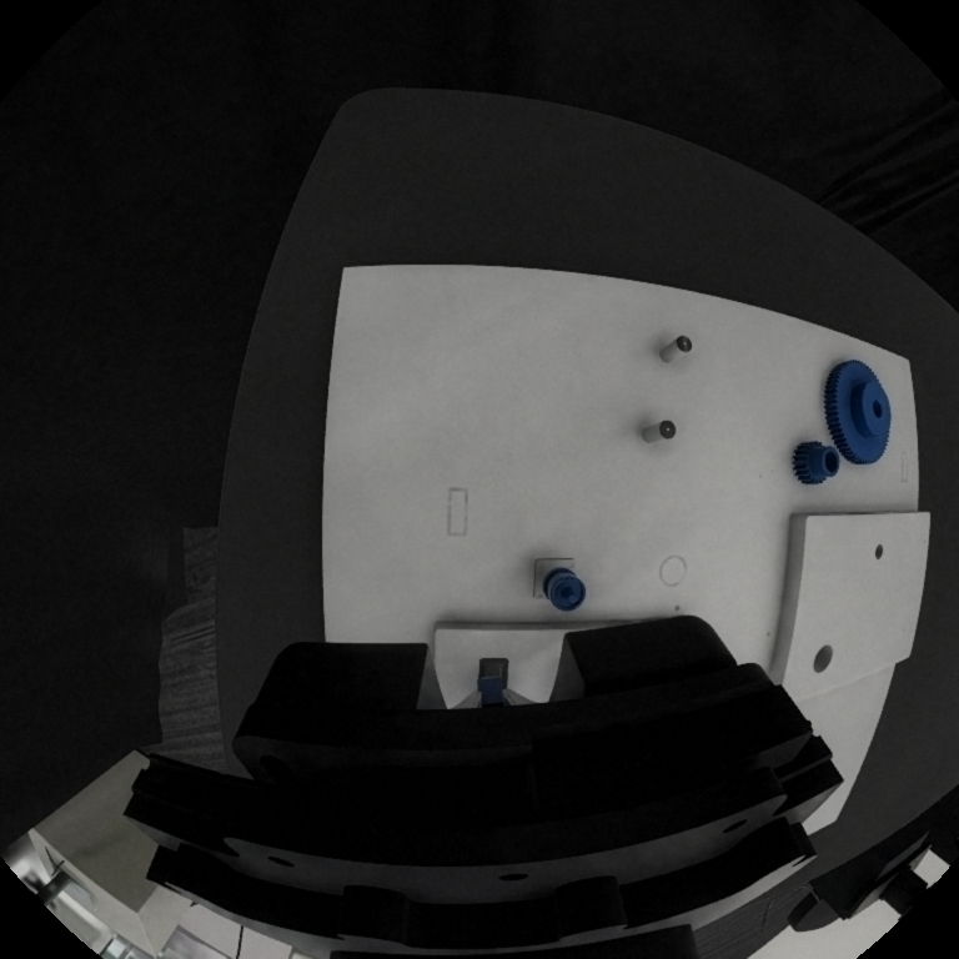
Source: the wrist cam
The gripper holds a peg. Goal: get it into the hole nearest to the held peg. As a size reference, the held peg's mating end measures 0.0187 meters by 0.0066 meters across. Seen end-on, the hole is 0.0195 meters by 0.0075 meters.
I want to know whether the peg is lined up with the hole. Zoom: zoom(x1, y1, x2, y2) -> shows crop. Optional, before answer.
zoom(450, 640, 580, 770)
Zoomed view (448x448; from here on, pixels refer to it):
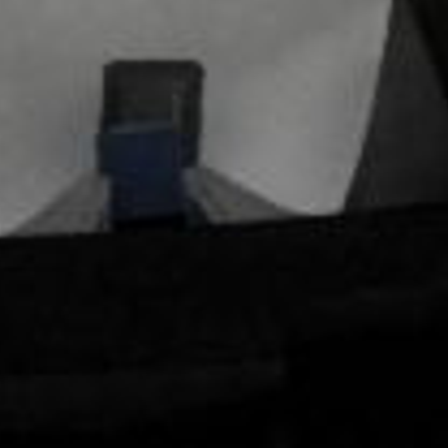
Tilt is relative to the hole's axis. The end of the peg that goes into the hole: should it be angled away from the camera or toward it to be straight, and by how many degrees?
Toward the camera, 13°
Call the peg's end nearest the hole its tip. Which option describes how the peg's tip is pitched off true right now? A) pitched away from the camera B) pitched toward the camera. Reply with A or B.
A
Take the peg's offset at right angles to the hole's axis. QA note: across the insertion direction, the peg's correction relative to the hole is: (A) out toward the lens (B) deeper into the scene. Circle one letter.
A
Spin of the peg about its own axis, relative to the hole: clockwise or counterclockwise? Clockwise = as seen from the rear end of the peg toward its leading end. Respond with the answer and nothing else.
Counterclockwise
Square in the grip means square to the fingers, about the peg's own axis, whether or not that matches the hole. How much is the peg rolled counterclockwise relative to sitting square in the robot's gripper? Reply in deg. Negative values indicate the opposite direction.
3
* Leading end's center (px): (145, 193)
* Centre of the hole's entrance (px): (150, 147)
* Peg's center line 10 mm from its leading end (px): (147, 215)
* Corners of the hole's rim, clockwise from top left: (122, 78), (184, 78), (177, 213), (117, 213)
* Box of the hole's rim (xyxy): [117, 78, 184, 213]
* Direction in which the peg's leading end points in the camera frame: [0.00, 0.25, 0.97]
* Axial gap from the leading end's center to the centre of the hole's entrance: 4.0 mm
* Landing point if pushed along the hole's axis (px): (143, 179)
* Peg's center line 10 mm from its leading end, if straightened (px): (149, 233)
